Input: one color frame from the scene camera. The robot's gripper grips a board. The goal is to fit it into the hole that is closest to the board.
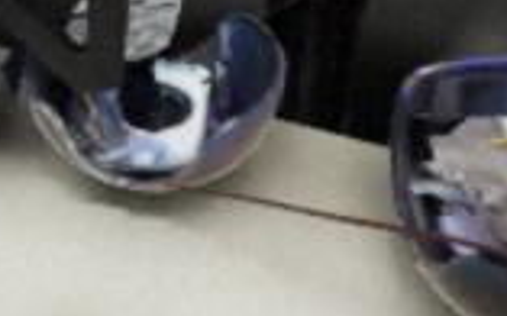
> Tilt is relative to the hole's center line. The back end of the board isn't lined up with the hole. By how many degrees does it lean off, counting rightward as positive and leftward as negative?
-9°
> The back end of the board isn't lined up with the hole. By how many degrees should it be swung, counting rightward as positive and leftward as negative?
+9°
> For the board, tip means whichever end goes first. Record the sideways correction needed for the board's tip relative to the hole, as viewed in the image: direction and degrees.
Left, 9°
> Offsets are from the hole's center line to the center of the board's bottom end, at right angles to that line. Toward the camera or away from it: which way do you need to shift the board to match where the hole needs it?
Away
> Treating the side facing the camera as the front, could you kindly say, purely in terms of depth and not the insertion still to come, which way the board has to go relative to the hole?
Toward the back
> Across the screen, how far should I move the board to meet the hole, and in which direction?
3.5 mm to the right
